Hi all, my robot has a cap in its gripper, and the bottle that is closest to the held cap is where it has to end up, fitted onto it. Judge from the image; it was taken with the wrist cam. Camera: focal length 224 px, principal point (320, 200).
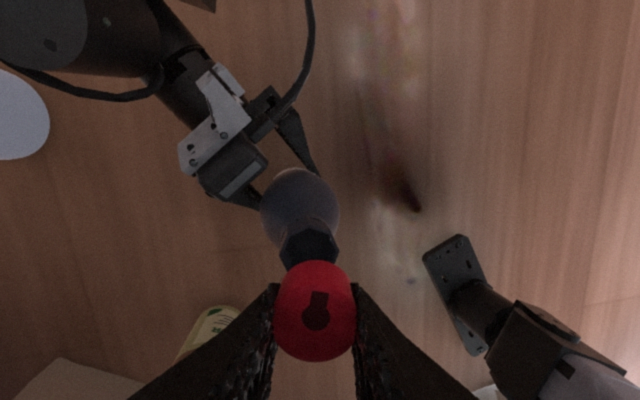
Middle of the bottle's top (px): (309, 253)
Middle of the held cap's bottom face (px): (316, 293)
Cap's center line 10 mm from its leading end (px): (315, 308)
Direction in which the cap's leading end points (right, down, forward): [0.02, -0.19, 0.98]
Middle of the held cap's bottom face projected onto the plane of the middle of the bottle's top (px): (315, 287)

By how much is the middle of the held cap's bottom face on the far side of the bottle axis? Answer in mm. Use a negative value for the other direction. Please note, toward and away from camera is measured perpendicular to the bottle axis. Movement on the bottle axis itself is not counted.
17

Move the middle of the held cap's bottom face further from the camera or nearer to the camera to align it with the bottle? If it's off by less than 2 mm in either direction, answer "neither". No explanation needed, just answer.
Nearer

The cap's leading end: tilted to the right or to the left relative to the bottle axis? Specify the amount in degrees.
9° right

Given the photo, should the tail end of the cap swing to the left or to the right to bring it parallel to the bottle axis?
Right
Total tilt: 9°
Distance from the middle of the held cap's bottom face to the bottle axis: 17 mm
